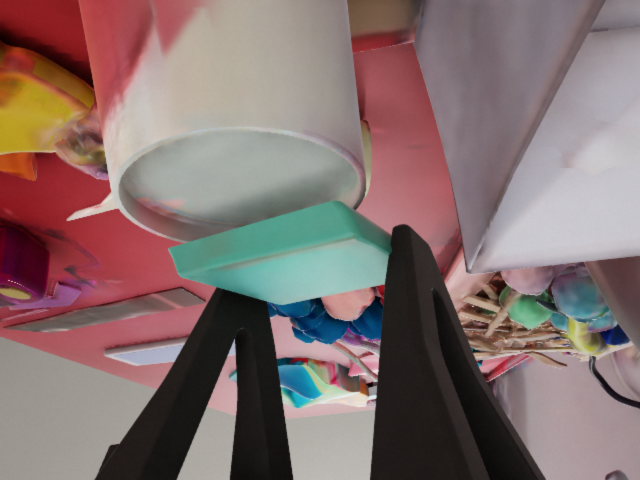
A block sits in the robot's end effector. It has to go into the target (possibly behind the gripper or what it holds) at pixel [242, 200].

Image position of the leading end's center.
(294, 246)
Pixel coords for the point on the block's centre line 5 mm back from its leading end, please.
(295, 265)
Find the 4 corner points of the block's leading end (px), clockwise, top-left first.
(165, 246), (334, 190), (414, 246), (269, 283)
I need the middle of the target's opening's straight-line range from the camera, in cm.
11.5 cm
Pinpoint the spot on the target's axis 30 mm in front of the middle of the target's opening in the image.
(248, 339)
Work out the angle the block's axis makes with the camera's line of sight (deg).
69.0
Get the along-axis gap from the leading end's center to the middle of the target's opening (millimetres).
3.7
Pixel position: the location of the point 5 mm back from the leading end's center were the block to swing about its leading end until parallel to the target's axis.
(296, 265)
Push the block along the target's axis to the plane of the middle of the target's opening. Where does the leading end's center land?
(293, 233)
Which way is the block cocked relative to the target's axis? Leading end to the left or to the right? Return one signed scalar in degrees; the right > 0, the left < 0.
1.9
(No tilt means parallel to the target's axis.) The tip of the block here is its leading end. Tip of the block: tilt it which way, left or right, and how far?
1.9° to the left
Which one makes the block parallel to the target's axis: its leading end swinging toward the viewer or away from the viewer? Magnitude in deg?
1.2 degrees away
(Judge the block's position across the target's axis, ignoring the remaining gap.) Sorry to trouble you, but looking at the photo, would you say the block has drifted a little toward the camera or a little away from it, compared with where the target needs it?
away
